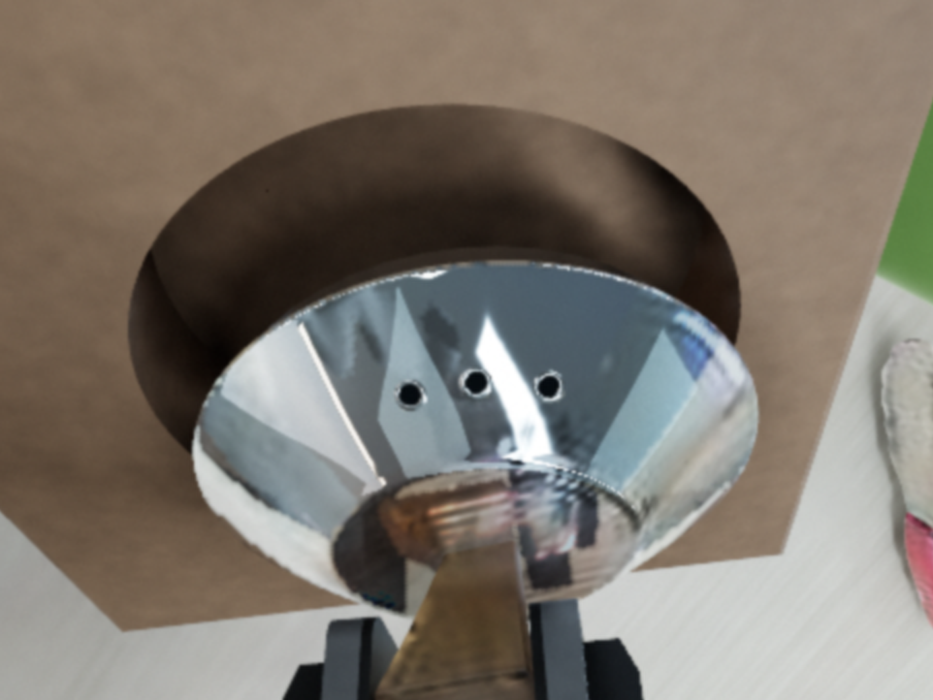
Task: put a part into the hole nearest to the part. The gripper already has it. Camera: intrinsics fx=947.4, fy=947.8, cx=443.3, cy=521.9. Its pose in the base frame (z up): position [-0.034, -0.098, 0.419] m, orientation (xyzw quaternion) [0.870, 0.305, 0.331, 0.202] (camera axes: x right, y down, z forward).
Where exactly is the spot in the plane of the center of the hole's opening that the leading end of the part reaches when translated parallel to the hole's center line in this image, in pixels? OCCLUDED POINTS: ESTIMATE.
(471, 425)
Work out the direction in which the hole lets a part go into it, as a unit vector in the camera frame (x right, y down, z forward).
[-0.06, -0.85, 0.53]
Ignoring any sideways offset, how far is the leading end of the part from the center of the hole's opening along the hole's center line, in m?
0.001 m
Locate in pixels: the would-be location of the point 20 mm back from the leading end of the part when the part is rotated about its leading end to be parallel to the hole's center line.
(483, 549)
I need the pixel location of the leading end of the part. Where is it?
(472, 432)
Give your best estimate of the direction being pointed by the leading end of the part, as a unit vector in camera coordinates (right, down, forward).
[-0.06, -0.84, 0.53]
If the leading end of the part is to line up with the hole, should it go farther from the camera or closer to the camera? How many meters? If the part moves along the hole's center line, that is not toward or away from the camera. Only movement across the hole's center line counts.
0.013 m closer
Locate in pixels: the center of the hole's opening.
(437, 372)
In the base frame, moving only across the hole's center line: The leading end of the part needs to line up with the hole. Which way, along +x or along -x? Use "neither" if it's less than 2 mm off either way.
-x
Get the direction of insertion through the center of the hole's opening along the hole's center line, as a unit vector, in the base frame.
[0.00, 0.50, -0.86]
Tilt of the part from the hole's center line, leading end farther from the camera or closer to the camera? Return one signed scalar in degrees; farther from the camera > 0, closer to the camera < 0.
0
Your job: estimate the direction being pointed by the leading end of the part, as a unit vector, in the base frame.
[0.00, 0.50, -0.87]
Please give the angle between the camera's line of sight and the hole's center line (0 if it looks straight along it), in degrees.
49
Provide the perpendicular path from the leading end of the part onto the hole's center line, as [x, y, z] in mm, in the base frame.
[-12.8, 2.8, 1.6]
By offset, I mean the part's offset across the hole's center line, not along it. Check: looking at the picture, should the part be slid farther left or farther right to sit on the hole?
Farther left
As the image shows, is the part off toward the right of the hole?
Yes
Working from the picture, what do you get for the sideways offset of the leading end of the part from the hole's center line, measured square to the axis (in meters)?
0.013
